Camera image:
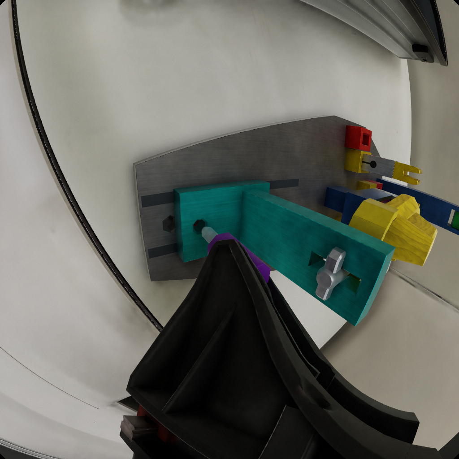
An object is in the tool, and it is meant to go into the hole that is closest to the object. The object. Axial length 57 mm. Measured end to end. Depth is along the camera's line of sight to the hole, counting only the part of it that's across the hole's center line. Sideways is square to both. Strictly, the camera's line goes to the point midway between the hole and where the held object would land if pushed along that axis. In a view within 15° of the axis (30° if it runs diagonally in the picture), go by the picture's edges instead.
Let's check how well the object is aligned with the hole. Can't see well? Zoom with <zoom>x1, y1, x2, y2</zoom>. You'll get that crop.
<zoom>150, 160, 250, 260</zoom>
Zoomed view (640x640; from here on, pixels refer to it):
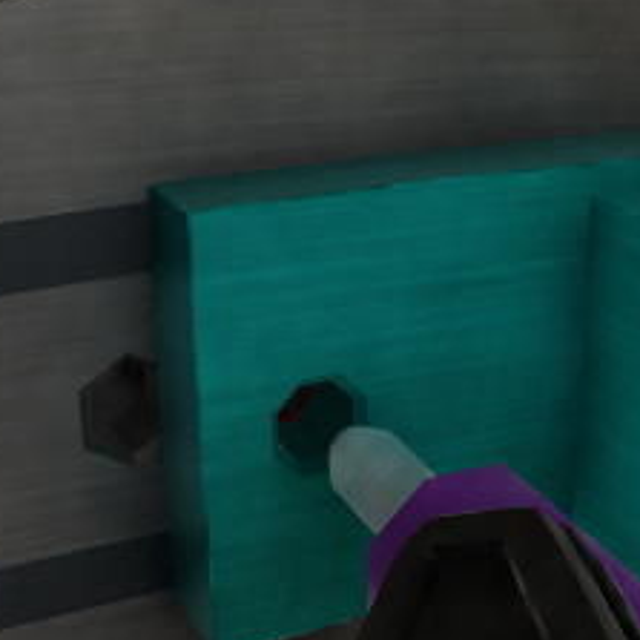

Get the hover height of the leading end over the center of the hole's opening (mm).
12

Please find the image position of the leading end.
(351, 448)

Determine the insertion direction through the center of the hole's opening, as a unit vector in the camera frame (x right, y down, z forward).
[-0.52, -0.36, 0.77]

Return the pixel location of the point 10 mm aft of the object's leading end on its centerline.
(393, 491)

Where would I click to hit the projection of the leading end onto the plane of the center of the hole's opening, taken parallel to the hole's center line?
(302, 407)

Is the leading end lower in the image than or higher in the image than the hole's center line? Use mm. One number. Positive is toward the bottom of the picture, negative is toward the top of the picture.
0

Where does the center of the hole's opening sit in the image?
(320, 425)

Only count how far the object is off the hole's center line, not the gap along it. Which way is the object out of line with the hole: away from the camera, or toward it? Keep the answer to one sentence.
It is out of line toward the camera.

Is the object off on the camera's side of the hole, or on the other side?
the camera's side

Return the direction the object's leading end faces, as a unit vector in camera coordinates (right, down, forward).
[-0.49, -0.41, 0.77]

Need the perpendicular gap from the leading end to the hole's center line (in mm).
3
